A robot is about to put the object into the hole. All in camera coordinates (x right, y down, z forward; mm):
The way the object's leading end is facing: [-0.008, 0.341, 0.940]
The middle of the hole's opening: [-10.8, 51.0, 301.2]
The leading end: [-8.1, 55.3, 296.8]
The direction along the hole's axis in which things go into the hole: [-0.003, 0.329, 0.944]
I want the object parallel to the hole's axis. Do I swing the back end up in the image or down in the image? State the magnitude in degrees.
1° down
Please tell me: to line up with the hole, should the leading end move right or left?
Left
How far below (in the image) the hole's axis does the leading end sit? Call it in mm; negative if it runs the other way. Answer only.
5
